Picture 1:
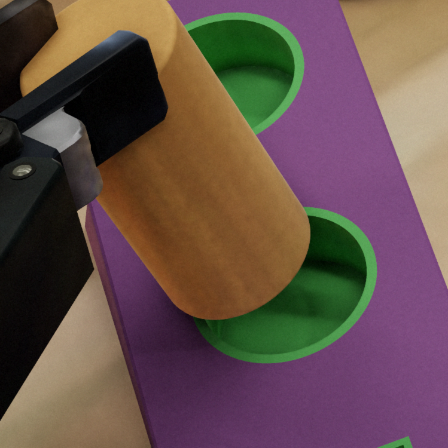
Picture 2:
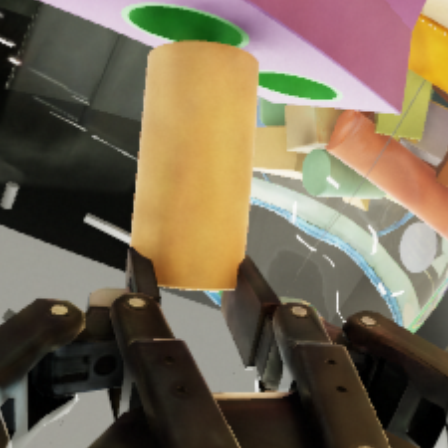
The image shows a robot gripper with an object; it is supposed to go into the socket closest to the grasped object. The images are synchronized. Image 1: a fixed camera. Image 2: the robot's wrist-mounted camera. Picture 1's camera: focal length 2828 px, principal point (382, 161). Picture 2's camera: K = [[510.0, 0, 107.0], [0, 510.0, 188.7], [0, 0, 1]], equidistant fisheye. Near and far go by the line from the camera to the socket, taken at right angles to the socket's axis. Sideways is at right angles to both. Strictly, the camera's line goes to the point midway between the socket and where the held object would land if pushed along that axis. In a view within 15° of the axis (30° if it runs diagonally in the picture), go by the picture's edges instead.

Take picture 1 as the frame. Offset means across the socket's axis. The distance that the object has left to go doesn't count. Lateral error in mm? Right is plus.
-7.0 mm
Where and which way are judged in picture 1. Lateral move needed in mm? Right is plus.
7.0 mm
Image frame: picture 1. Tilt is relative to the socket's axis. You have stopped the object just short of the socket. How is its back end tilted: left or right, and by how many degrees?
Left, 8°
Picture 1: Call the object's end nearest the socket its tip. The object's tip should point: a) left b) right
a
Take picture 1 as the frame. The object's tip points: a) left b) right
b
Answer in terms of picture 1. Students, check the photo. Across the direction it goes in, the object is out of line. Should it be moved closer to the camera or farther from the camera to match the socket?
Closer
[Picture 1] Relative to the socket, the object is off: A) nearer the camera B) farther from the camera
B
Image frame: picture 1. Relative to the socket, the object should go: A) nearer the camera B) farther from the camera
A
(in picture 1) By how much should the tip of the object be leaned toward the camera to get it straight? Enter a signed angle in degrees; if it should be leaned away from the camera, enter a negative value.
-4°
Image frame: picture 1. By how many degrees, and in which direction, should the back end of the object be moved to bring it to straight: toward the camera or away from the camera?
4°, toward the camera
